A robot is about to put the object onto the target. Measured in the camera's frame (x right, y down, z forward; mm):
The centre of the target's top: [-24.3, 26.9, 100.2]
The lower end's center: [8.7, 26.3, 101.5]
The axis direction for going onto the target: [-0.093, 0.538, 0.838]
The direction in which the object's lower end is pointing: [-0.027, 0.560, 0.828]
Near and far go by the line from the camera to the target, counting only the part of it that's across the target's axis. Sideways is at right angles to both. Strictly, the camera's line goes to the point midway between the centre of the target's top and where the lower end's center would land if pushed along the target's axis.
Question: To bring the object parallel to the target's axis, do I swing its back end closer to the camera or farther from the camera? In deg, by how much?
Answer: 1 degree closer
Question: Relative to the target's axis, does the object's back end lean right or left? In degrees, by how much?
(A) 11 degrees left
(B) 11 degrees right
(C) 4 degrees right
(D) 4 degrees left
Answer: D
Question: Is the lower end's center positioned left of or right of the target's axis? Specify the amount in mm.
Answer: 33 mm right
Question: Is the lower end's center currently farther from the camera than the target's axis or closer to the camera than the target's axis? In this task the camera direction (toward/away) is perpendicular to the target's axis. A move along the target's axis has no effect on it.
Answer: farther
